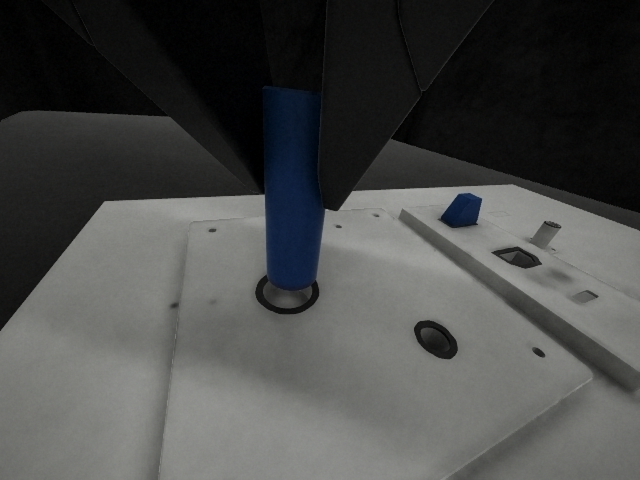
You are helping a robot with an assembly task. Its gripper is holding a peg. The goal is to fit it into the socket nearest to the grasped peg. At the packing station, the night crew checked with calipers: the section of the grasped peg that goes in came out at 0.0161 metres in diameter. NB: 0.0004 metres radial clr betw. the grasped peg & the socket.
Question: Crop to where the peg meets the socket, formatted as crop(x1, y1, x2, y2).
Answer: crop(110, 60, 420, 370)
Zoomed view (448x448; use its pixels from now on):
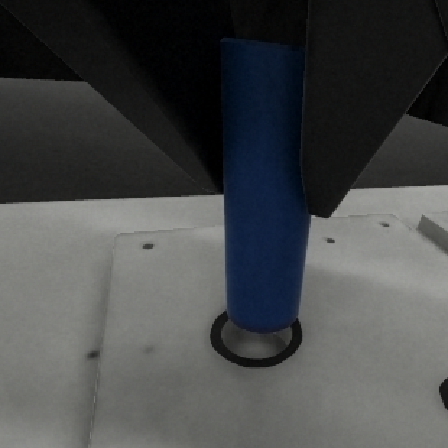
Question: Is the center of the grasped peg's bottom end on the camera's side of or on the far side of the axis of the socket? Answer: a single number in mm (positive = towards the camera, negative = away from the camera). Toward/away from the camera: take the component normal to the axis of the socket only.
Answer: 2.2
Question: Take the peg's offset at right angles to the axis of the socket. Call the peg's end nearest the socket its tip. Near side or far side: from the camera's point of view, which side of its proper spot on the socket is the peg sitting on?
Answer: Near side
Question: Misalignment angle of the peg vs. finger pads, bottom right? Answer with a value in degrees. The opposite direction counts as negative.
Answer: 1
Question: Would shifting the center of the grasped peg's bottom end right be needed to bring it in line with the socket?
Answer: No
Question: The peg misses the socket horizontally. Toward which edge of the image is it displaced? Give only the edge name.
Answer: right
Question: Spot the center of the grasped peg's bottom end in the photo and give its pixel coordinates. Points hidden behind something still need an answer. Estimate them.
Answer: (263, 309)
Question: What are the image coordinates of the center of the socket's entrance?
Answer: (257, 330)
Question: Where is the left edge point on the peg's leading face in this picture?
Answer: (226, 307)
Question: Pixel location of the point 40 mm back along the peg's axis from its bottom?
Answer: (274, 117)
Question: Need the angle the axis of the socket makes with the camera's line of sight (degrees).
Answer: 45°
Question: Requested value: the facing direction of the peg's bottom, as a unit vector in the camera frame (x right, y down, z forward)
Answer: [-0.11, 0.84, 0.53]
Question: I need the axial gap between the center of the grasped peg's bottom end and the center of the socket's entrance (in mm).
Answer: 9.0 mm
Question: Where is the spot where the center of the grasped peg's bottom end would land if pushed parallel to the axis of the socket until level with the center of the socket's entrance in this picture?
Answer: (261, 337)
